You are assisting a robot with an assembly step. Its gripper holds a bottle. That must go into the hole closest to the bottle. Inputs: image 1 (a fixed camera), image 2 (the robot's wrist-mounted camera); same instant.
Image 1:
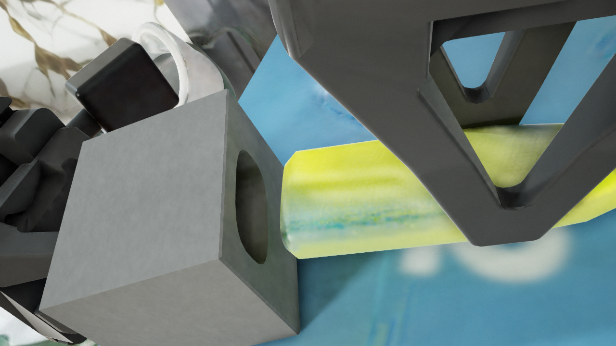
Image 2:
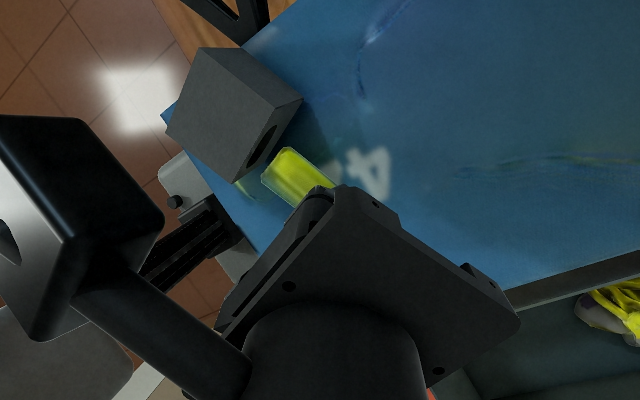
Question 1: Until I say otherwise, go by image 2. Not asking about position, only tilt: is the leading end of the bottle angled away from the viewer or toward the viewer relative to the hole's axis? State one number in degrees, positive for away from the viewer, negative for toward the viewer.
-11

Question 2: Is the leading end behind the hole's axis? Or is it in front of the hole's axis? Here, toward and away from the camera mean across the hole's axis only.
behind

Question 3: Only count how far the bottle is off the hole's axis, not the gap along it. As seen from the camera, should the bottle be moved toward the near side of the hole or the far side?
near

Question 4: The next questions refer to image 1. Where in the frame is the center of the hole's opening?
(252, 204)

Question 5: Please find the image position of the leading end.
(286, 205)

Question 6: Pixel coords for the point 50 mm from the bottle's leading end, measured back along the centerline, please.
(504, 180)

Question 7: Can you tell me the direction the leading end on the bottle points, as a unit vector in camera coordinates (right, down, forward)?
[-0.97, 0.12, 0.20]

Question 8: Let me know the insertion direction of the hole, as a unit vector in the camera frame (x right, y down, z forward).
[-0.92, 0.29, 0.26]

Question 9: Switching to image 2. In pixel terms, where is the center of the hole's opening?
(261, 147)

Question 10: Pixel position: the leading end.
(271, 161)

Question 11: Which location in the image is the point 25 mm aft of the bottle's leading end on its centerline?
(306, 188)

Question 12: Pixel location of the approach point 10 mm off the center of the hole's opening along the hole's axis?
(275, 158)

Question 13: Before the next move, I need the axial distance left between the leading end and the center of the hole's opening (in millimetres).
9.1 mm

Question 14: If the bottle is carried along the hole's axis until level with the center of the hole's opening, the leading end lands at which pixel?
(258, 151)

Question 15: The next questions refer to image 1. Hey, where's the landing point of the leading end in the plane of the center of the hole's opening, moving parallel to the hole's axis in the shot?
(252, 215)
